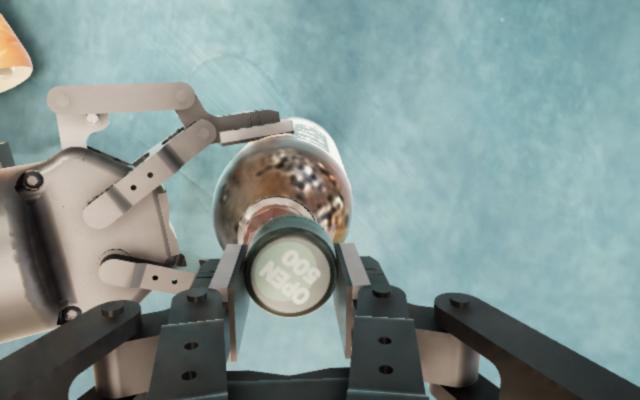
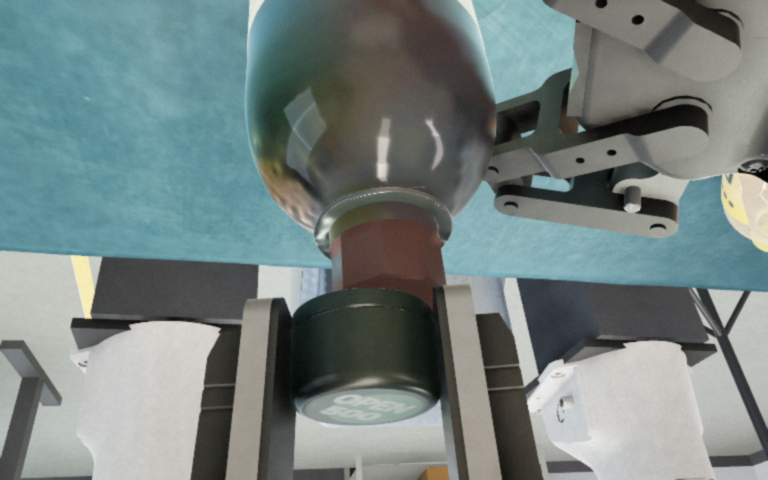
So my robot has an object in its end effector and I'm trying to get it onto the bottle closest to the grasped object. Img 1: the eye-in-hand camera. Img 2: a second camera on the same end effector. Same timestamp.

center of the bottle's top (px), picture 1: (274, 252)
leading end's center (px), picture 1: (291, 255)
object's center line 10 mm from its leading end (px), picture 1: (291, 265)
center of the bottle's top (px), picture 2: (390, 302)
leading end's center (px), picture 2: (362, 319)
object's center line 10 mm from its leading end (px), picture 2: (364, 364)
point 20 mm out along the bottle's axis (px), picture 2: (398, 393)
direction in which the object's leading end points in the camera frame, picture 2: [-0.05, -0.85, 0.52]
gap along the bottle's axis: 3.3 mm
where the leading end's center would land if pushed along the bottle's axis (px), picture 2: (361, 305)
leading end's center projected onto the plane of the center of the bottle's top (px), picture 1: (291, 252)

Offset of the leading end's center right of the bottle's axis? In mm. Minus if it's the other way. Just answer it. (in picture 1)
6.0

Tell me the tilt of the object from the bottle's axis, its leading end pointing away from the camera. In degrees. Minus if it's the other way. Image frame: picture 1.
2

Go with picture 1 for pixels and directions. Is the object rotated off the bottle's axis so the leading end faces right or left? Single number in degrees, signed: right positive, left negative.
-1

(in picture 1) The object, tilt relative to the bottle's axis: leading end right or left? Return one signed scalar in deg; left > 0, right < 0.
1

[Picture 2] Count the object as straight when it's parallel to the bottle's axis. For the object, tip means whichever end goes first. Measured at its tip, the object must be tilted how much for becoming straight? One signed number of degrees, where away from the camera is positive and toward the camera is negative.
+2°

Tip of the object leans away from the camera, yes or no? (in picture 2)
No
